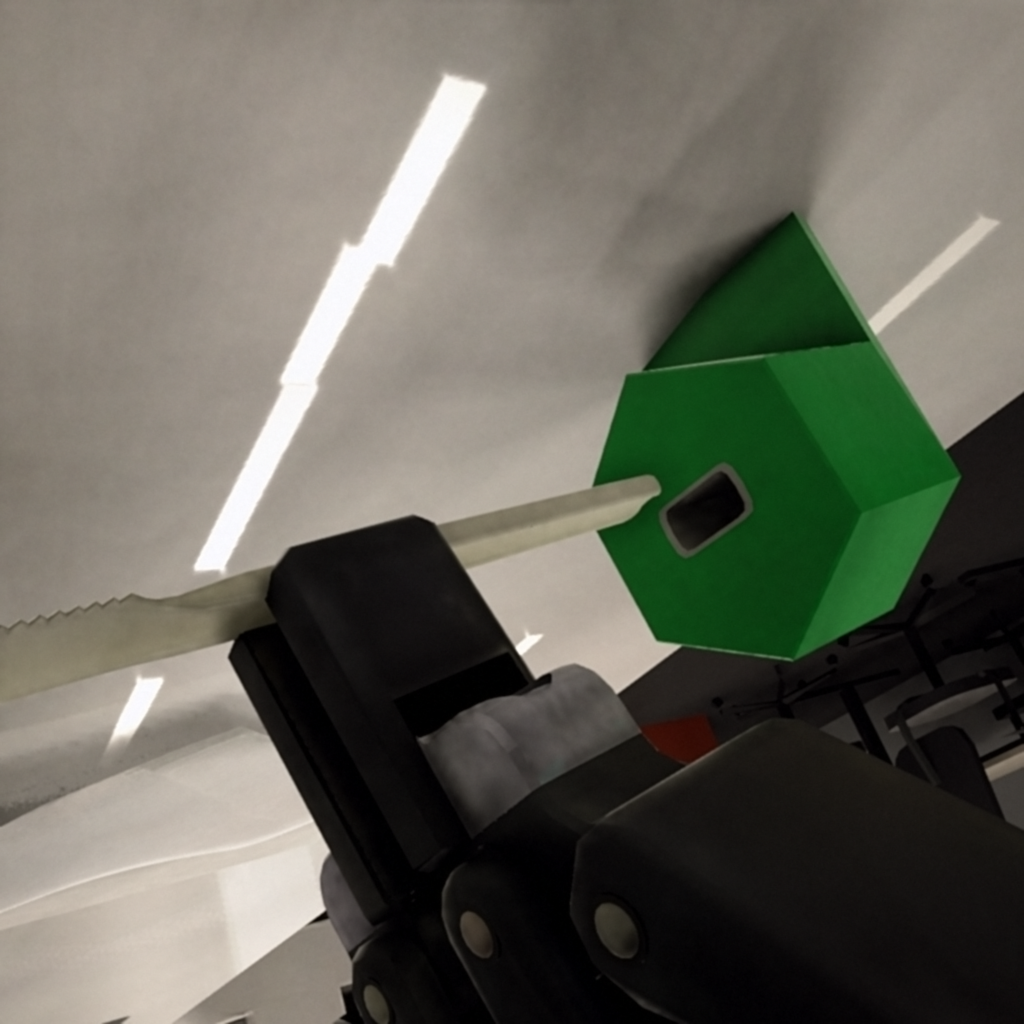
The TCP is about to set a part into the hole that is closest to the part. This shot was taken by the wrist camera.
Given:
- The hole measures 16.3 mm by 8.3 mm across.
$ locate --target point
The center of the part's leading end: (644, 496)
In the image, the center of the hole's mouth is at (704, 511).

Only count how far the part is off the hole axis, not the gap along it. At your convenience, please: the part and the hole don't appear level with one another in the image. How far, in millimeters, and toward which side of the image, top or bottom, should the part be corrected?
Toward the bottom, 5.2 mm

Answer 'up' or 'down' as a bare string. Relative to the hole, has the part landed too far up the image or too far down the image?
up

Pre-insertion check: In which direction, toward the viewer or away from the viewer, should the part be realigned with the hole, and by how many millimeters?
Toward the viewer, 3.2 mm

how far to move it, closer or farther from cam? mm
closer, 3.2 mm

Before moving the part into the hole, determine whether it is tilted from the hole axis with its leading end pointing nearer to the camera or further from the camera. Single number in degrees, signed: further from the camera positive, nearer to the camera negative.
1.3

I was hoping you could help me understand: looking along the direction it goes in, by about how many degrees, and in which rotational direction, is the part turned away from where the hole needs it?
2.0° counterclockwise

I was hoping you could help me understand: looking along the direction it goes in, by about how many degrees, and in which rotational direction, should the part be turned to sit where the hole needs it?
2.0° clockwise

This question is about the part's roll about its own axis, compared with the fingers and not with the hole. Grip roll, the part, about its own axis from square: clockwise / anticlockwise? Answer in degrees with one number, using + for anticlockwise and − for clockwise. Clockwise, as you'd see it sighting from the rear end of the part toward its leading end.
-5.4

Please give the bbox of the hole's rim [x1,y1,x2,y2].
[666, 471, 744, 550]

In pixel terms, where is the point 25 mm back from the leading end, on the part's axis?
(538, 525)

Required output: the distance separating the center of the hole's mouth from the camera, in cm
17.2 cm

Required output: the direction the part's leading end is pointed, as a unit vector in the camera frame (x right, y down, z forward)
[0.71, -0.18, 0.68]

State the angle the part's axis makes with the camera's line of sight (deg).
39.9

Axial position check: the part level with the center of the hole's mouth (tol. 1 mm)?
No

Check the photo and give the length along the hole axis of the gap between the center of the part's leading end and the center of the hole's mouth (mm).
9.7

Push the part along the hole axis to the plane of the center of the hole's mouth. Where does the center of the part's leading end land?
(681, 486)

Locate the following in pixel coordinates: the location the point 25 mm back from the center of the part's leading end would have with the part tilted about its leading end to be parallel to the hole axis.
(536, 525)
